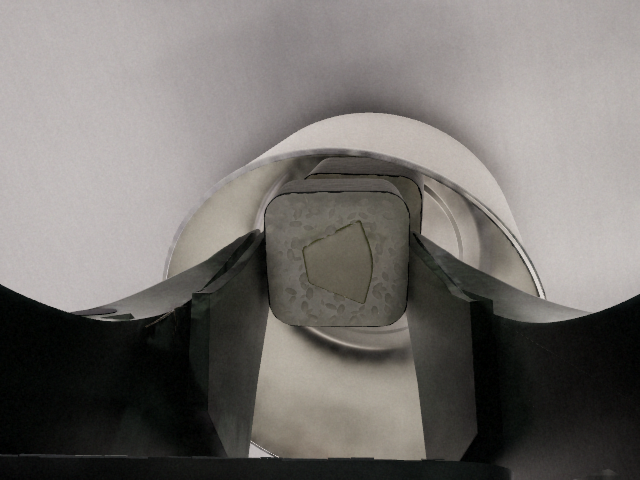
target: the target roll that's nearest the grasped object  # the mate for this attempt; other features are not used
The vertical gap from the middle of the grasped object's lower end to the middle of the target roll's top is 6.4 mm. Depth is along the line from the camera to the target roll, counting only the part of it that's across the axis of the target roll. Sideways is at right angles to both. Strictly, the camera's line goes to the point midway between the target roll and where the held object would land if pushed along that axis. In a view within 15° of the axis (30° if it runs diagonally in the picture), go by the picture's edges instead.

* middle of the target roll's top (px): x=357, y=234
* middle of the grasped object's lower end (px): x=338, y=239
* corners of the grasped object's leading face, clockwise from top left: x=273, y=179, x=402, y=177, x=398, y=296, x=280, y=296
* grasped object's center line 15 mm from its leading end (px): x=337, y=253
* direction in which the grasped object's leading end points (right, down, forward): [0.06, -0.29, 0.96]
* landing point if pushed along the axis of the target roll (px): x=341, y=232

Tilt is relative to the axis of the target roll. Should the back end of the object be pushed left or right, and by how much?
Left, 7°

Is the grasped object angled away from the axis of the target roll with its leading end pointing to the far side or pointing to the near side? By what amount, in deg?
10° to the far side

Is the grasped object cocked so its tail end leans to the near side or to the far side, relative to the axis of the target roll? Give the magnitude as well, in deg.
10° to the near side

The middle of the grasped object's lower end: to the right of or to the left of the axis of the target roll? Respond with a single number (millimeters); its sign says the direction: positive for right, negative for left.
-5.1

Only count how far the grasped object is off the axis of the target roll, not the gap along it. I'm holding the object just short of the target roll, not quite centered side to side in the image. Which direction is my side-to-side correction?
Rightward.
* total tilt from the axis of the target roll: 12°
